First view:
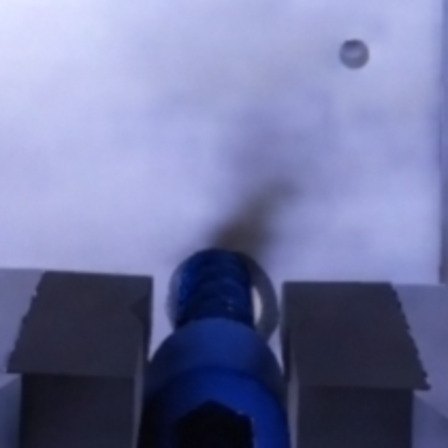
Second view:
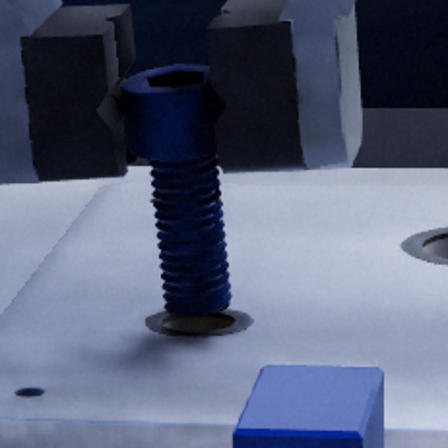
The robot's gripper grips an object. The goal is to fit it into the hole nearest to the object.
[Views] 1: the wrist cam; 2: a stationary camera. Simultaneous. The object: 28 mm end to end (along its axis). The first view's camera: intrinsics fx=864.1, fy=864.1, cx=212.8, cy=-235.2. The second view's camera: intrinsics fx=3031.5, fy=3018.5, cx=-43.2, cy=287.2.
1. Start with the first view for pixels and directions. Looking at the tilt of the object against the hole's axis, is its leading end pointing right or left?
left
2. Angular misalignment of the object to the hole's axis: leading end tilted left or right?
left
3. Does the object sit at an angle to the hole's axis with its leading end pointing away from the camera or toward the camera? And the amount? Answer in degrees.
away, 5°
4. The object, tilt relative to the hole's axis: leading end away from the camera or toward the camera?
away
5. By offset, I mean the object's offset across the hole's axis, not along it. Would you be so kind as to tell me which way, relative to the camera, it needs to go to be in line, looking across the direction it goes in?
Away from the camera
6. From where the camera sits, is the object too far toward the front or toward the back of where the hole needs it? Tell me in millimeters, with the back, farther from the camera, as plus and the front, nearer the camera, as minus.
-4 mm
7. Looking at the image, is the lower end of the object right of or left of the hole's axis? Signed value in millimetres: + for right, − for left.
-1
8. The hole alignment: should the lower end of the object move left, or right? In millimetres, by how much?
right, 1 mm
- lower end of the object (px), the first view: [215, 285]
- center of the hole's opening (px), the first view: [222, 307]
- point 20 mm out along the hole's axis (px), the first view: [209, 433]
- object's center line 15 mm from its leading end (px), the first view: [214, 359]
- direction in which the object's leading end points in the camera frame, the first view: [0.01, 0.13, 0.99]
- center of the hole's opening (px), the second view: [198, 321]
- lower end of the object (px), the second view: [198, 306]
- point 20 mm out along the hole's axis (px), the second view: [194, 158]
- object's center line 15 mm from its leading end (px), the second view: [185, 185]
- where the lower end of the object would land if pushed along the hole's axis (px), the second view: [199, 330]
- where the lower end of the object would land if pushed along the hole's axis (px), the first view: [217, 271]
